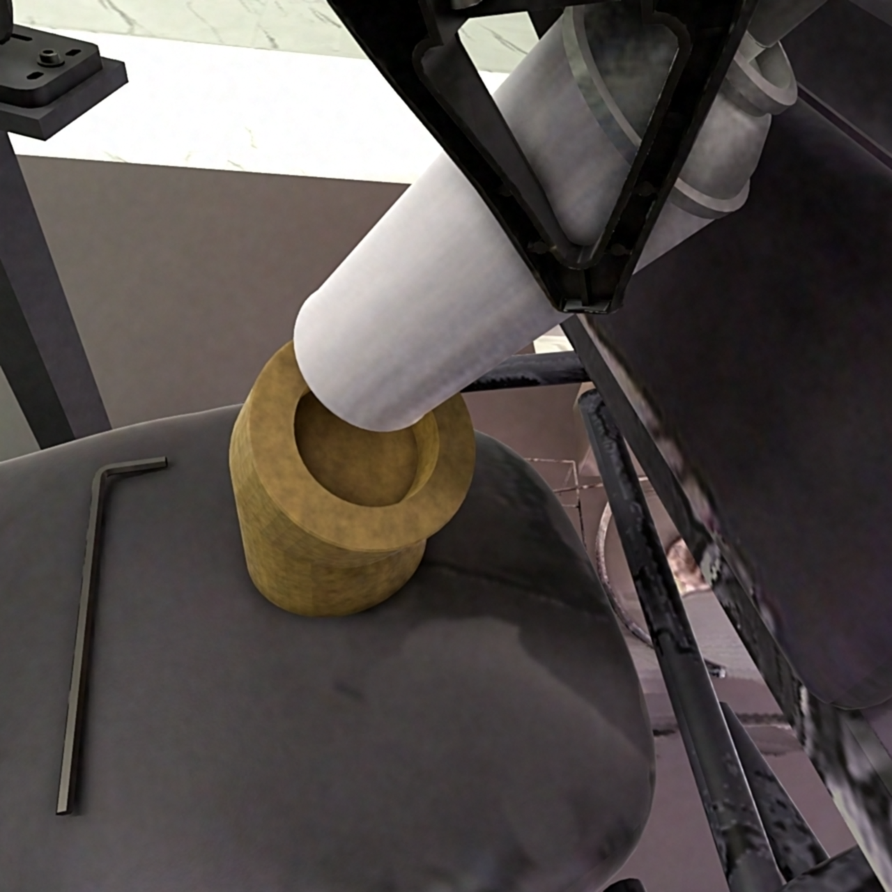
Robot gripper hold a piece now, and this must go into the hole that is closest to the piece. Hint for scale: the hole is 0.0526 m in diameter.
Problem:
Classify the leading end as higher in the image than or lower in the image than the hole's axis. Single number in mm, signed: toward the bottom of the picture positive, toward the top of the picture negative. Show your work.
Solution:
Leading end at (367, 357), hole at (369, 432)
Gap along the axis ≈ 20.8 mm
Pushed straight in, it lands at (347, 382)
Its miss has a component of 46.2 px toward the top of the picture
Scale that way ≈ 2.68 px/mm
Offset = 46.2 / 2.68 = 17.2 mm
So: -17.2
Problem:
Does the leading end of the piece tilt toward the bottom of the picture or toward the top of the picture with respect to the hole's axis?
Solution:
Down
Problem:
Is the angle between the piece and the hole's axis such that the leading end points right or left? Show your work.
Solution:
Leading end at (367, 357)
50 mm back along its center line: (460, 277)
If it were straight, that would be at (429, 280)
The difference has a component of 32.9 px right
At about 3.52 px/mm, that's 32.9 / 3.52 = 9.3 mm
Its rear end leans asin(9.3 / 50) = 11° that way, so its leading end points left
So: Left
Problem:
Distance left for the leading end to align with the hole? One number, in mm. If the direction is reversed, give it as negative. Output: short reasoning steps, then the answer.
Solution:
Leading end at (367, 357), hole at (369, 432)
Gap along the axis ≈ 20.8 mm
Pushed straight in, it lands at (347, 382)
Its miss has a component of 24.3 px left
Scale that way ≈ 2.8 px/mm
Offset = 24.3 / 2.8 = 8.7 mm
So: -8.7
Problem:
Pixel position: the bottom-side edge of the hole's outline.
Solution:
(366, 506)
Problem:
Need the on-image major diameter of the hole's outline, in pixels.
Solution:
154 px
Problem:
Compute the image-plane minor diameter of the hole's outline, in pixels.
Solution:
136 px
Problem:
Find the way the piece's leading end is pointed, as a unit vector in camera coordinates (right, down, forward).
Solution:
[-0.58, 0.34, 0.74]
